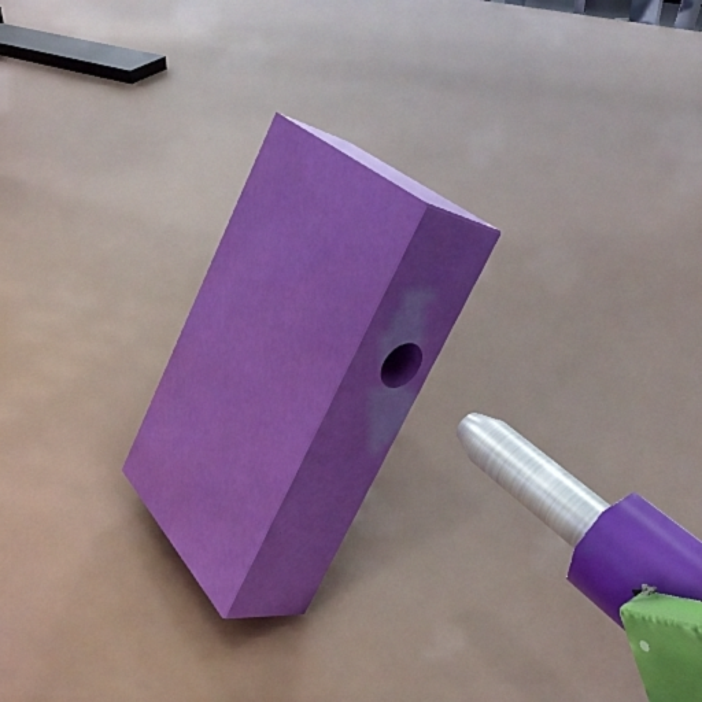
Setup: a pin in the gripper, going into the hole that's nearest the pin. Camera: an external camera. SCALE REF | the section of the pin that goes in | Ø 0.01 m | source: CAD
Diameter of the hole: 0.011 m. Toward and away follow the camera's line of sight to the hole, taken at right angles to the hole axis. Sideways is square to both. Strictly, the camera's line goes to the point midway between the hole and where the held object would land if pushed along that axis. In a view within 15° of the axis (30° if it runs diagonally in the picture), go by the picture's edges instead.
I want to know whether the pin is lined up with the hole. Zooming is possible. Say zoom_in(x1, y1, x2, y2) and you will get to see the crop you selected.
zoom_in(350, 290, 630, 570)
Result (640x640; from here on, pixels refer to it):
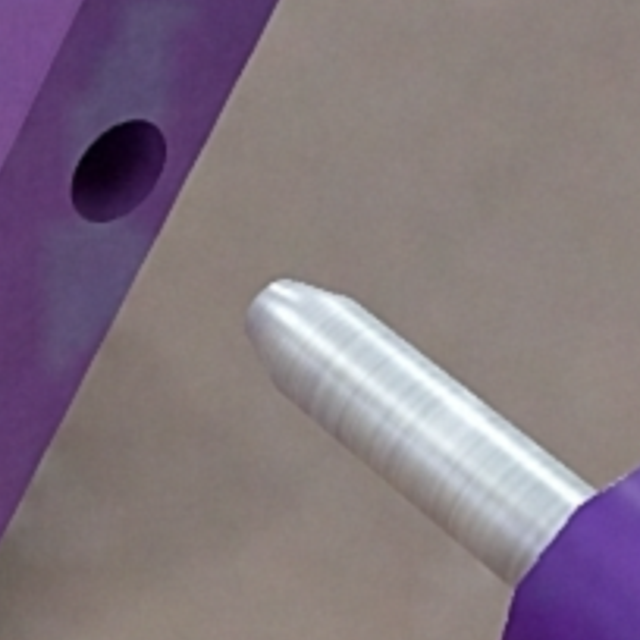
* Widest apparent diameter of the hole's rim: 118 px
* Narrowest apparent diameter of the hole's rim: 76 px
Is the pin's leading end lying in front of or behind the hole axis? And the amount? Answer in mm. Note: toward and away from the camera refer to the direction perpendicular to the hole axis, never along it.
Behind, 1.9 mm
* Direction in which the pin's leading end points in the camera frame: [-0.60, -0.50, 0.63]
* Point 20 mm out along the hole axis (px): x=254, y=283
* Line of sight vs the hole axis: 50 deg
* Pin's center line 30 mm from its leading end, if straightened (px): x=515, y=512
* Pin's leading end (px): x=268, y=307
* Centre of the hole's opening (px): x=119, y=171
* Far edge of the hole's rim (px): x=147, y=195
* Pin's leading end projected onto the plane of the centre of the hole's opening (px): x=123, y=186
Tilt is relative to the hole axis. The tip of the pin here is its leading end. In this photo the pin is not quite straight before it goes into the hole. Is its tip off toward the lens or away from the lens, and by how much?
Toward the lens, 4°
